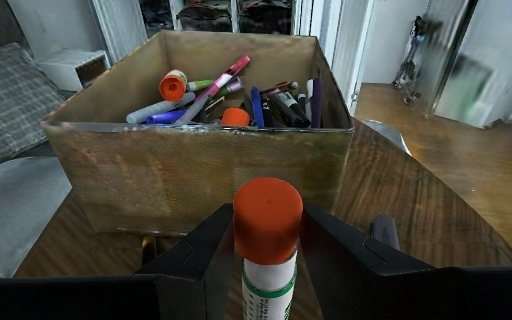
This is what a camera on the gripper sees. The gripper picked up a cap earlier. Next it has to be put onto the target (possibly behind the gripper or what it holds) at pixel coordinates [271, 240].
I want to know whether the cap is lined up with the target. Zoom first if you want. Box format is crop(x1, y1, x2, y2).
crop(190, 180, 330, 320)
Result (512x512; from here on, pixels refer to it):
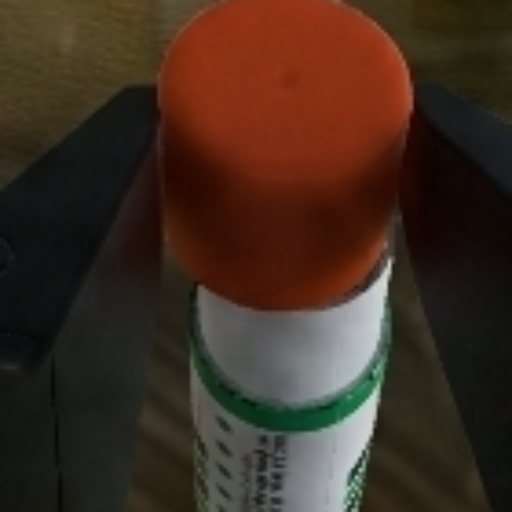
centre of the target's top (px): (296, 221)
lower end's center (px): (275, 206)
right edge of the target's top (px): (396, 229)
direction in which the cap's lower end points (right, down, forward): [-0.02, 0.75, 0.67]
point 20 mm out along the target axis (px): (304, 105)
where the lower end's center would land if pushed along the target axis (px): (275, 219)
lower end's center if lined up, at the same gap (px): (297, 208)
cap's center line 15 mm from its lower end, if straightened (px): (280, 118)
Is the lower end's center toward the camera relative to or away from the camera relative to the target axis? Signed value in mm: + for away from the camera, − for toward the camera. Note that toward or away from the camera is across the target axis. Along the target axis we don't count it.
0.1
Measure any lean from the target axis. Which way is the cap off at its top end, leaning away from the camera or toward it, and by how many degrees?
Toward the camera, 3°
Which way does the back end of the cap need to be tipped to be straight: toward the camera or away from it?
The back end needs to be tipped away from the camera.
